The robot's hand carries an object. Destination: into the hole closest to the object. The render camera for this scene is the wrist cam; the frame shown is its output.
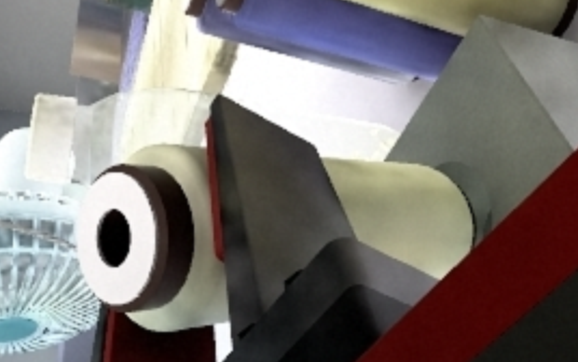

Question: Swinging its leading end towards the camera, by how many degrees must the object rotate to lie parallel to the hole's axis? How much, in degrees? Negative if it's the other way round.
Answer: +29
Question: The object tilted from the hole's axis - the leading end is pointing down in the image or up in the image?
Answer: up
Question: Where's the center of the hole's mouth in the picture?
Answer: (443, 230)
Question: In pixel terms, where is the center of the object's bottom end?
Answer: (419, 228)
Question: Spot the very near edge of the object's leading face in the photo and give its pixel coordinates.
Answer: (476, 233)
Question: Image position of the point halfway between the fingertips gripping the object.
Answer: (208, 206)
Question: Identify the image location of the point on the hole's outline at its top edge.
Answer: (451, 161)
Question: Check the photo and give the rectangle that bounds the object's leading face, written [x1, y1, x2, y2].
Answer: [369, 170, 476, 287]
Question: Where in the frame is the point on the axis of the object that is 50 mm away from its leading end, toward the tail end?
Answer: (334, 231)
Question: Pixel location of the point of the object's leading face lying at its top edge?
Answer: (424, 170)
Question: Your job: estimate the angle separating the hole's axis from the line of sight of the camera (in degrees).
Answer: 54°
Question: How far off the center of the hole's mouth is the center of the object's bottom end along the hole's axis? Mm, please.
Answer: 9.9 mm
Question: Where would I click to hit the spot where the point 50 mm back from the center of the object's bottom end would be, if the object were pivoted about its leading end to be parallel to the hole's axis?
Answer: (281, 211)
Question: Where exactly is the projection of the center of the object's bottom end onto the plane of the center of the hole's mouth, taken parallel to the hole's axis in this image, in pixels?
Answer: (444, 231)
